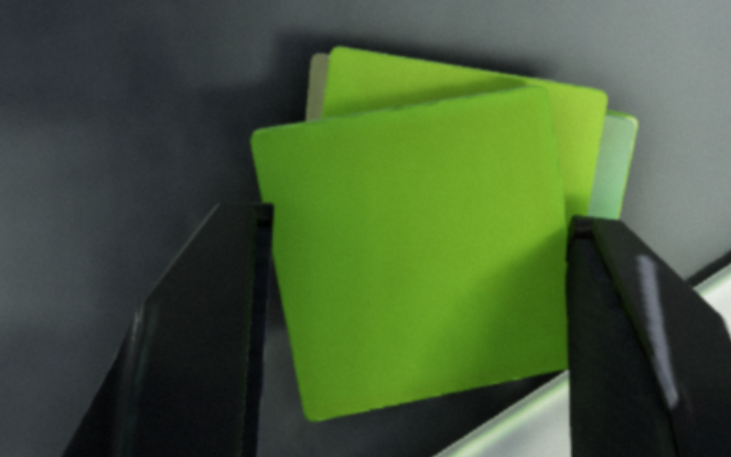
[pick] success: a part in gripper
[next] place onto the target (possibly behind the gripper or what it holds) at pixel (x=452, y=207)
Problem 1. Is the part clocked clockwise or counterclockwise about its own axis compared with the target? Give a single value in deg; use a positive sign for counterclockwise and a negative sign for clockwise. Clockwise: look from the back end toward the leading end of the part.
18
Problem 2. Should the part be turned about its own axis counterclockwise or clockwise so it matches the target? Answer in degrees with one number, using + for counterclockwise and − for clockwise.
-18
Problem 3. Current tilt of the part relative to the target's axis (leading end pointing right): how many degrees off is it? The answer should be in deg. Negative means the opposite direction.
-2
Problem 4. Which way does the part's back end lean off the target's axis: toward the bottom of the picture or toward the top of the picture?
Up
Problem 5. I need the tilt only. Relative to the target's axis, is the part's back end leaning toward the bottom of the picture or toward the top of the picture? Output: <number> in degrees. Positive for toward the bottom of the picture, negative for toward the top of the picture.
-3
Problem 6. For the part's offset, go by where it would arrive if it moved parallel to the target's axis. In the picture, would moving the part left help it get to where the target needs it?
No
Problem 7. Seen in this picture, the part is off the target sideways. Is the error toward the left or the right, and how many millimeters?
Toward the left, 3 mm
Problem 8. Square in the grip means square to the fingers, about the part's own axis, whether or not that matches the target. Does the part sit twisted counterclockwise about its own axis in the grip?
Yes
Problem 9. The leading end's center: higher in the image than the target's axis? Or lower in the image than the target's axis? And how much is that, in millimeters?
Lower, 3 mm
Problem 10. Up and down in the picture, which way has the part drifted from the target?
Down
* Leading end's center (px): [422, 248]
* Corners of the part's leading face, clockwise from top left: [249, 130], [540, 83], [580, 356], [305, 413]
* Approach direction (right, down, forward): [-0.18, -0.21, 0.96]
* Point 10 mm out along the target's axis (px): [463, 228]
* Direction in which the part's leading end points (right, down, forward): [-0.22, -0.16, 0.96]
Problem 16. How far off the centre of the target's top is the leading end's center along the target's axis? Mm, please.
Can't tell exactly from nearly end-on: roughly 1 to 14 mm. A look from the side would settle it.
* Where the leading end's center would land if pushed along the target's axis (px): [419, 239]
